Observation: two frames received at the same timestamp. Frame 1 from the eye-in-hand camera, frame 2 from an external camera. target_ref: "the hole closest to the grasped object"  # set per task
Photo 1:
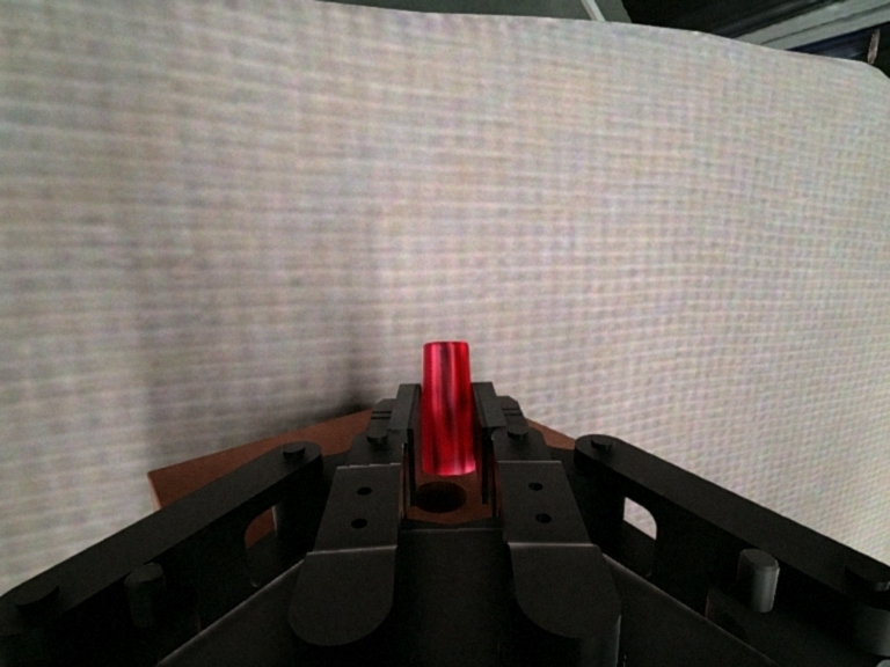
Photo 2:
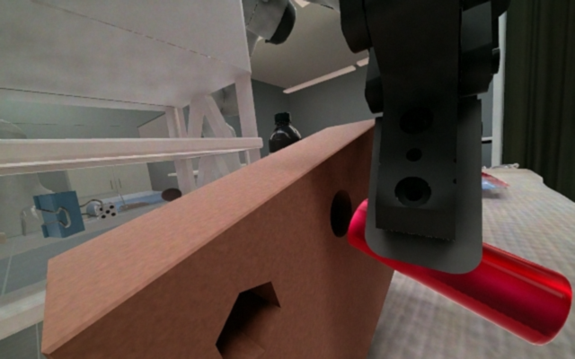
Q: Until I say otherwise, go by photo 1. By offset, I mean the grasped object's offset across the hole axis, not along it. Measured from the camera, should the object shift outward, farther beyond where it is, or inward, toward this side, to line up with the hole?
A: Inward
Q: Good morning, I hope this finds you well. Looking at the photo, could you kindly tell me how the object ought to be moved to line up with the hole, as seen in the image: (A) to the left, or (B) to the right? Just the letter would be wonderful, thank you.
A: A
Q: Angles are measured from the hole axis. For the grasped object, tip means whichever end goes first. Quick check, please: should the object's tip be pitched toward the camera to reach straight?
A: No
